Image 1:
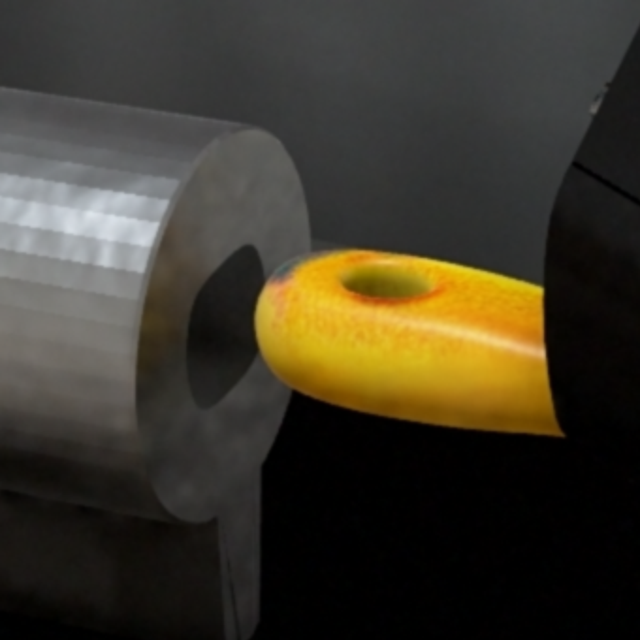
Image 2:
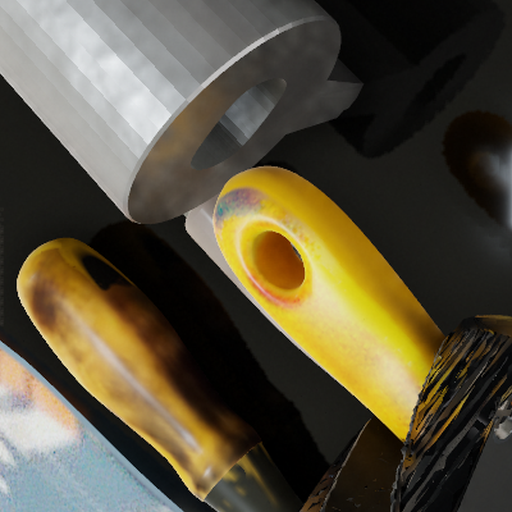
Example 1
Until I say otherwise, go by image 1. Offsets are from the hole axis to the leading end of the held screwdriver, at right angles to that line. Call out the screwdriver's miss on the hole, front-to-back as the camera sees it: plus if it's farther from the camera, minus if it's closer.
-7.3 mm
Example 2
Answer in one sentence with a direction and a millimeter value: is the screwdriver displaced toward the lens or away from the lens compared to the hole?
It is displaced 7.3 mm toward the lens.
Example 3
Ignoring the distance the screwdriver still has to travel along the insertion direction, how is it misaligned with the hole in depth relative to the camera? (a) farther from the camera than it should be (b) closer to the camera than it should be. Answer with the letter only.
b
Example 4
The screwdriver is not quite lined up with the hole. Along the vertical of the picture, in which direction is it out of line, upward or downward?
Upward
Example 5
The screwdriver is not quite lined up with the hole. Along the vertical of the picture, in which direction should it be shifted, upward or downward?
Downward
